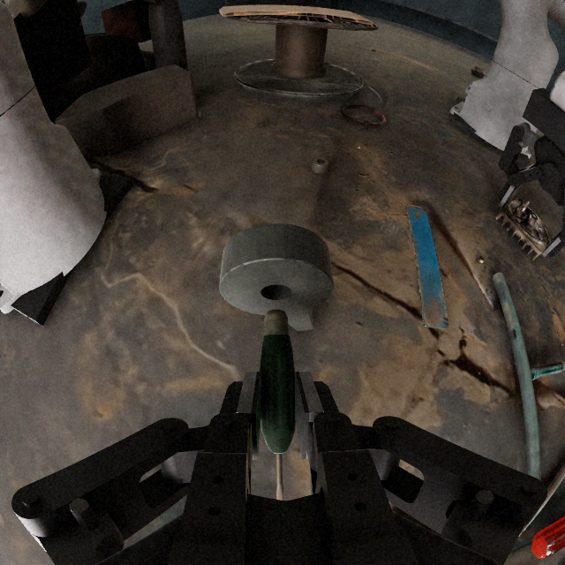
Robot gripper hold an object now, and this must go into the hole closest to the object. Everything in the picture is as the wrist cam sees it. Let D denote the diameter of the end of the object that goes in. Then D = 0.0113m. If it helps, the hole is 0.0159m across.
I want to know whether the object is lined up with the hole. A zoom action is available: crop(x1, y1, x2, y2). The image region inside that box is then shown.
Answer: crop(230, 250, 380, 400)
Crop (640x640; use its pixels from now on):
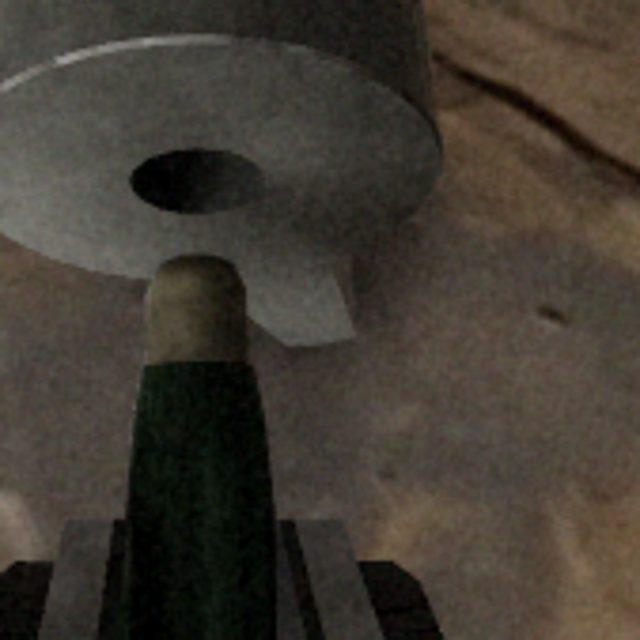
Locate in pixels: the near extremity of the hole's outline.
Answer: (197, 148)
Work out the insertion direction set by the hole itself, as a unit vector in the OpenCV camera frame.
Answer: [-0.02, -0.86, 0.51]
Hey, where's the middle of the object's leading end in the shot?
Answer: (196, 256)
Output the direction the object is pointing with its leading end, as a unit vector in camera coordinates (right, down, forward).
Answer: [-0.02, -0.96, 0.28]
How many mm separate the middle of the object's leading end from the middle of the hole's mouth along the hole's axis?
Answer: 10 mm
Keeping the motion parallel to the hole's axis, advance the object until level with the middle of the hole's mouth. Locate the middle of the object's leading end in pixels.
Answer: (195, 175)
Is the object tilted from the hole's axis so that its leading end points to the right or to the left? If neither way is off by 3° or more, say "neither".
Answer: neither
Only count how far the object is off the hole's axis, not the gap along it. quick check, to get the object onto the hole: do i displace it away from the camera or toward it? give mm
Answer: away from the camera, 2 mm
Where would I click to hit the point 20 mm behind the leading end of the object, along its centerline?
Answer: (199, 434)
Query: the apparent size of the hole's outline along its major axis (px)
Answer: 136
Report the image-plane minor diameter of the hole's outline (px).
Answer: 65
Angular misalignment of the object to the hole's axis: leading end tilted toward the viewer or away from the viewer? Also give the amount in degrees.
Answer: 15° toward
